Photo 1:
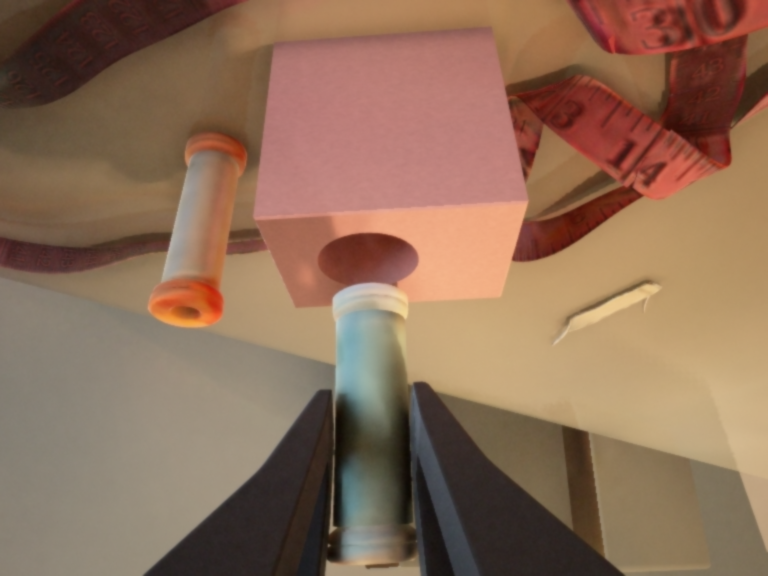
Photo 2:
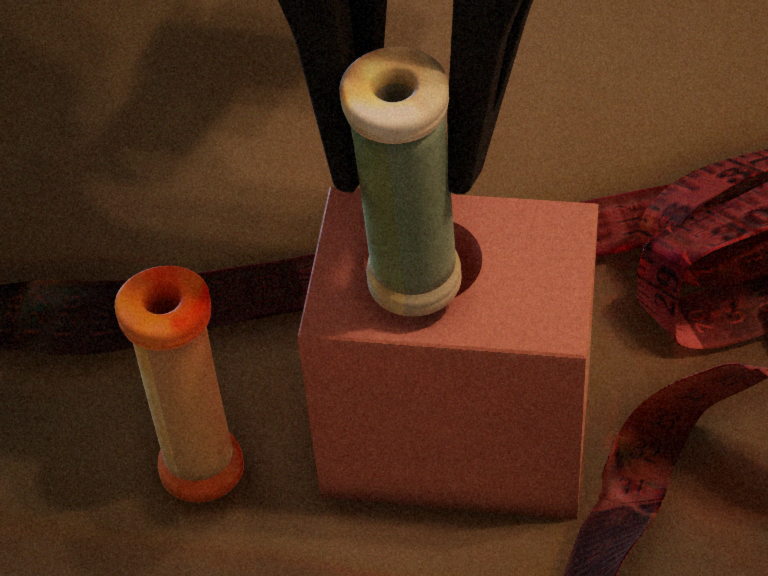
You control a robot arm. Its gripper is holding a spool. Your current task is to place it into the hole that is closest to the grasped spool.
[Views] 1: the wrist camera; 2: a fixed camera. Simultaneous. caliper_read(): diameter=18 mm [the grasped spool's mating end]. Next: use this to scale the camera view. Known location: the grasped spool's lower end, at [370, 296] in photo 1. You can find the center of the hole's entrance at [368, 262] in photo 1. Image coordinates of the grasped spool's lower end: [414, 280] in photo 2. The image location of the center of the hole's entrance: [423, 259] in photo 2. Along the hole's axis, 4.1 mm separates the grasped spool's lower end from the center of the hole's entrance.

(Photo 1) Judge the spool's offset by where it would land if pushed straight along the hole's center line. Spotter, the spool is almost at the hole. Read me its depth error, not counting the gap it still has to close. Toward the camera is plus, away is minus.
-9 mm

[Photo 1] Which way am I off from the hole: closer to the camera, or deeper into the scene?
Deeper into the scene.

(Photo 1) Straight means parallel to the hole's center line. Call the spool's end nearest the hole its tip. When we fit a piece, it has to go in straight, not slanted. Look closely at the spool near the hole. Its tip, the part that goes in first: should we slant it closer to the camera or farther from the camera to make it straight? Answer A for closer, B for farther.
B

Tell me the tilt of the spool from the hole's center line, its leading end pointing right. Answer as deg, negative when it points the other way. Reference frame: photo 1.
0

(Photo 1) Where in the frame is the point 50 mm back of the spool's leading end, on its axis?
[373, 523]

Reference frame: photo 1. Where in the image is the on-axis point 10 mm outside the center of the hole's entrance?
[368, 300]

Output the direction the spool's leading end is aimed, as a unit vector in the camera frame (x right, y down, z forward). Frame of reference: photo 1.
[-0.02, -0.91, 0.41]

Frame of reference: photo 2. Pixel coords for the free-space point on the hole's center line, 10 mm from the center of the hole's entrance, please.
[421, 225]

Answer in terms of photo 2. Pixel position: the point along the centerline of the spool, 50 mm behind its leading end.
[396, 109]

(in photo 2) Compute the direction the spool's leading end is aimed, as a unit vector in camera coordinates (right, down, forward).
[0.07, 0.58, 0.81]

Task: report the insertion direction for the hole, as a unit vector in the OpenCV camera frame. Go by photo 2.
[0.05, 0.64, 0.76]

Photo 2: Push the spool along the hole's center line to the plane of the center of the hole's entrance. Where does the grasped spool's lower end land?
[415, 294]

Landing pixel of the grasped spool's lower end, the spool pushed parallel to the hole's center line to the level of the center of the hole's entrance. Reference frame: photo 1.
[369, 281]
